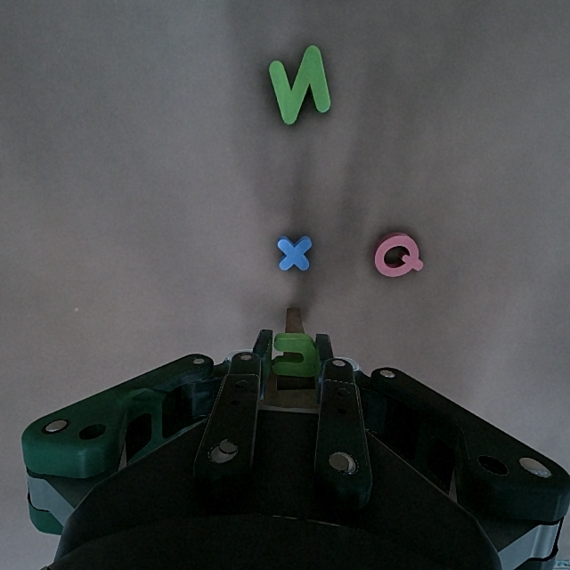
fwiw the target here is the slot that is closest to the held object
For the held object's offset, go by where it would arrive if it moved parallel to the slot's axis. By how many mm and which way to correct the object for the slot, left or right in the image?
1.8 mm right
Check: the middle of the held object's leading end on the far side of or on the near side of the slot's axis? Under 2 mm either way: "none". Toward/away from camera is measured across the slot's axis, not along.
far side
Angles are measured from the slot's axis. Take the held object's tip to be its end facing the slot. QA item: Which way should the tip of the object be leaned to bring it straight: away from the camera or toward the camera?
The tip should be leaned 13.9° away from the camera.
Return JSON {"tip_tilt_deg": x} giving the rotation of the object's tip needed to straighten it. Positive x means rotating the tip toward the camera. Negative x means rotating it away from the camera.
{"tip_tilt_deg": -13.9}
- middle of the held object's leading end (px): [294, 373]
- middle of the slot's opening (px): [298, 383]
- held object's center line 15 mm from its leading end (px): [294, 349]
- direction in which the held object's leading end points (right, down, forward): [0.00, 0.97, 0.23]
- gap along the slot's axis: 4.8 mm
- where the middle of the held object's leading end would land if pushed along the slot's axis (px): [294, 379]
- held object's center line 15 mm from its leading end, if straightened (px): [294, 353]
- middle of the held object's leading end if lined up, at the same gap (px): [298, 377]
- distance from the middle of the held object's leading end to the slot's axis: 3.7 mm
